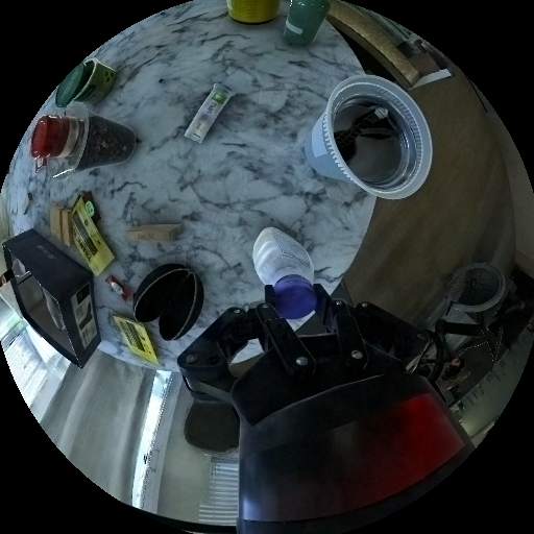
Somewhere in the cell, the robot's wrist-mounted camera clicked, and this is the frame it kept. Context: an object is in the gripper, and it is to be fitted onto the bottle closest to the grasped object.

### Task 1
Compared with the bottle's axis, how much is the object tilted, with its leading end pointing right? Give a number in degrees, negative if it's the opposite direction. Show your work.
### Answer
Leading end at (292, 293)
10 mm back along its center line: (294, 301)
If it were straight, that would be at (294, 300)
The difference has a component of 0.6 px left
At about 1.17 px/mm, that's 0.6 / 1.17 = 0.5 mm
Its back end leans asin(0.5 / 10) = 3° that way, so its leading end points right
So: +3
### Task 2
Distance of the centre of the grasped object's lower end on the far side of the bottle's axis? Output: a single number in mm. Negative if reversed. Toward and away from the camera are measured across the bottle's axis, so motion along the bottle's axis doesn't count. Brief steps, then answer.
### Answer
Leading end at (292, 293), bottle at (291, 291)
Gap along the axis ≈ 4.4 mm
Pushed straight on, it lands at (291, 291)
Its miss has a component of 0.0 px away from the camera
Scale that way ≈ 0.89 px/mm
Offset = 0.0 / 0.89 = 0.0 mm
So: 0.0
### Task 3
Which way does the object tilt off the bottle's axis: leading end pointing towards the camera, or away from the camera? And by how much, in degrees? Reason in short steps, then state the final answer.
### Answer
Leading end at (292, 293)
10 mm back along its center line: (294, 301)
If it were straight, that would be at (294, 300)
The difference has a component of 1.2 px away from the camera
At about 0.92 px/mm, that's 1.2 / 0.92 = 1.3 mm
Its back end leans asin(1.3 / 10) = 7° that way, so its leading end points towards the camera
So: 7° towards
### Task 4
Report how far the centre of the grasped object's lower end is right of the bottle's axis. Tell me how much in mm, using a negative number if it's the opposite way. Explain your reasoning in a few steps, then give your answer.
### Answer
Leading end at (292, 293), bottle at (291, 291)
Gap along the axis ≈ 4.4 mm
Pushed straight on, it lands at (291, 291)
Its miss has a component of 0.0 px left
Scale that way ≈ 1.09 px/mm
Offset = 0.0 / 1.09 = 0.0 mm
So: 0.0
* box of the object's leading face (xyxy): [270, 276, 313, 308]
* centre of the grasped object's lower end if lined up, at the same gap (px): (292, 293)
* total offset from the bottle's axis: 0.0 mm
